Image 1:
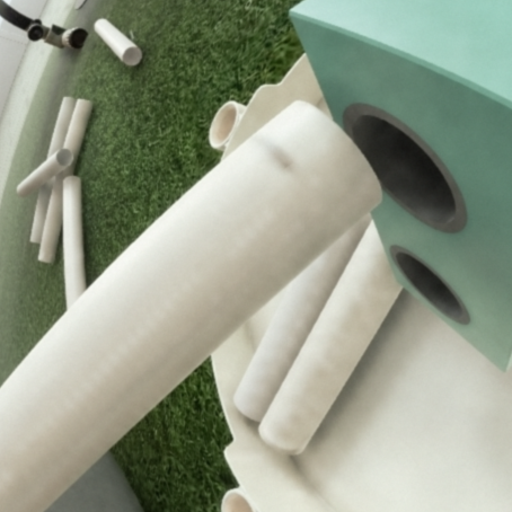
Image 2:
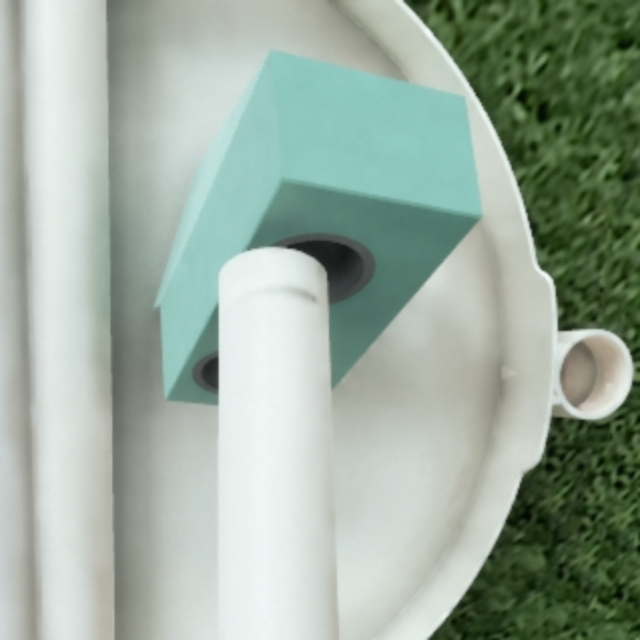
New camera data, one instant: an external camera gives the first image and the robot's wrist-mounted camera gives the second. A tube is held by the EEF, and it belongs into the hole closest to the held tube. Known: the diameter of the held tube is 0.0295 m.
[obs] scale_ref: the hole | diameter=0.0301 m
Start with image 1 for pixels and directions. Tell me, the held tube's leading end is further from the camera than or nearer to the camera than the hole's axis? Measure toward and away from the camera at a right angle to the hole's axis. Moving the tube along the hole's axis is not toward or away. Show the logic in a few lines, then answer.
Image 1: leading end at (337, 152), hole at (401, 171)
Image 2: leading end at (273, 279), hole at (311, 273)
Let g be the gap along the axis, d the offset away from image 1's camera, and s the offset downward in image 1
s ≈ -12.5 mm
In image 1 it looks 7.5 mm out along the axis: 0.93 g + 0.37 d + 0.03 s = 7.5
In image 2 it looks -10.6 mm across the axis (right is positive): -0.89 d + 0.46 s = -10.6
Solving: g = 6.3 mm, d = 5.4 mm
Final answer: Further
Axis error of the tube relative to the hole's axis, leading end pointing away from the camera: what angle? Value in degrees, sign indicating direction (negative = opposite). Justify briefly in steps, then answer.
Leading end at (337, 152)
50 mm back along its center line: (167, 302)
If it were straight, that would be at (170, 309)
The difference has a component of 2.2 px further from the camera
At about 0.9 px/mm, that's 2.2 / 0.9 = 2.4 mm
Its tail end leans asin(2.4 / 50) = 3° that way, so its leading end points nearer to the camera
Final answer: -3
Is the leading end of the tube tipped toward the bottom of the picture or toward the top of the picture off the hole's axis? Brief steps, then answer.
Leading end at (337, 152)
50 mm back along its center line: (167, 302)
If it were straight, that would be at (170, 309)
The difference has a component of 7.2 px toward the top of the picture
At about 4.58 px/mm, that's 7.2 / 4.58 = 1.6 mm
Its tail end leans asin(1.6 / 50) = 2° that way, so its leading end points toward the bottom of the picture
Final answer: Down
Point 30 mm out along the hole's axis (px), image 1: (300, 266)
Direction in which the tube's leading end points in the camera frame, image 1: [0.74, -0.67, 0.06]
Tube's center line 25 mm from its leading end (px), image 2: (274, 361)
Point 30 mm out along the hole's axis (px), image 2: (320, 368)
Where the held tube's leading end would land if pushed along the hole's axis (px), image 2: (271, 259)
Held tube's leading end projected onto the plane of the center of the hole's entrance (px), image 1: (356, 135)
